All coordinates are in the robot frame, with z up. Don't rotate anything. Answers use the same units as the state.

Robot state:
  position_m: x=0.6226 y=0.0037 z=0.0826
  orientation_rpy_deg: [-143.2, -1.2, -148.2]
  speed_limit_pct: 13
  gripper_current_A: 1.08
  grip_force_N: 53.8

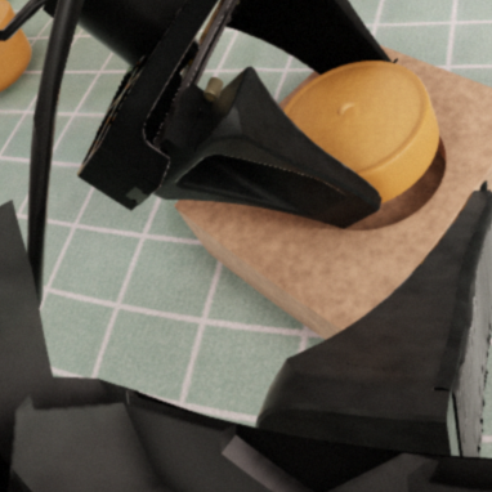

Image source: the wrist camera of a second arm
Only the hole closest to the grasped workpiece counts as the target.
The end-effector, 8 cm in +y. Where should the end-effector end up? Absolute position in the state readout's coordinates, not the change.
x=0.6226 y=0.0837 z=0.0826
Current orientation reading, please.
[-143.2, -1.2, -148.2]
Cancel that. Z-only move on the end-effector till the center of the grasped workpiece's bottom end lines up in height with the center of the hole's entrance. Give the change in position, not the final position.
x=0.0000 y=0.0000 z=-0.0063
